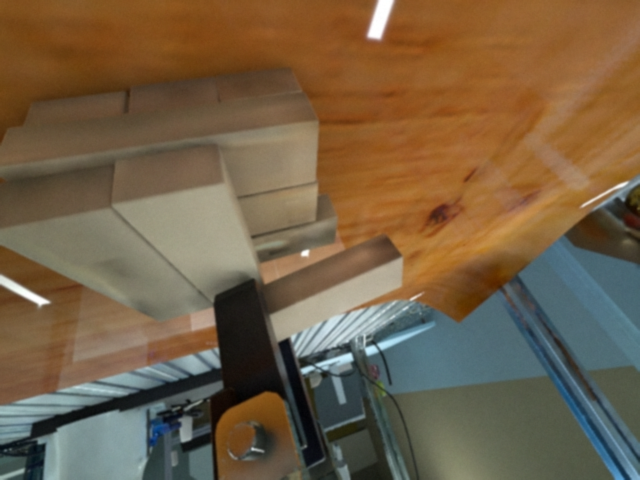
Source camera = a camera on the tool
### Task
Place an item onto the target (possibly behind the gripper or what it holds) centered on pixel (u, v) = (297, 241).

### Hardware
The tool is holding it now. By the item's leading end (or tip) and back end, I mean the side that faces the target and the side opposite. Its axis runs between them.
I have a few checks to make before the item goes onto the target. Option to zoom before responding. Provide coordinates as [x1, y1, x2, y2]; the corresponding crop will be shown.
[160, 150, 470, 460]
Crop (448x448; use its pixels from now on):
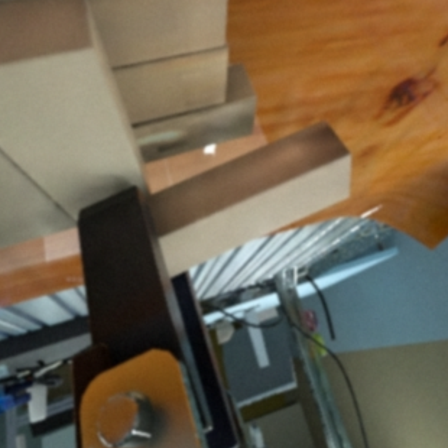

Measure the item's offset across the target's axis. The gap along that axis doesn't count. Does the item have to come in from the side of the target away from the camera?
Yes

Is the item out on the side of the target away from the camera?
Yes

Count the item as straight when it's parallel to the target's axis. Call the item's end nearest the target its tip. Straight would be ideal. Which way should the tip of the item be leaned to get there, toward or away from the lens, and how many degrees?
Toward the lens, 14.0°

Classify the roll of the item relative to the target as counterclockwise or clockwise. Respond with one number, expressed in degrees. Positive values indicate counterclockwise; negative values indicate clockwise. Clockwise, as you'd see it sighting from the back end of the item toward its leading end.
+8.8
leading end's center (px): (218, 189)
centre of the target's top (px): (198, 132)
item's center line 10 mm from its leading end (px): (229, 215)
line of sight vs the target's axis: 60.7 deg
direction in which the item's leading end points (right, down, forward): [-0.34, -0.67, 0.66]
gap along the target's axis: 19.3 mm
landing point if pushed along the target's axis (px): (202, 137)
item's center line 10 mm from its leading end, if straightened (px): (227, 219)
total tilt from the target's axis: 14.4 deg
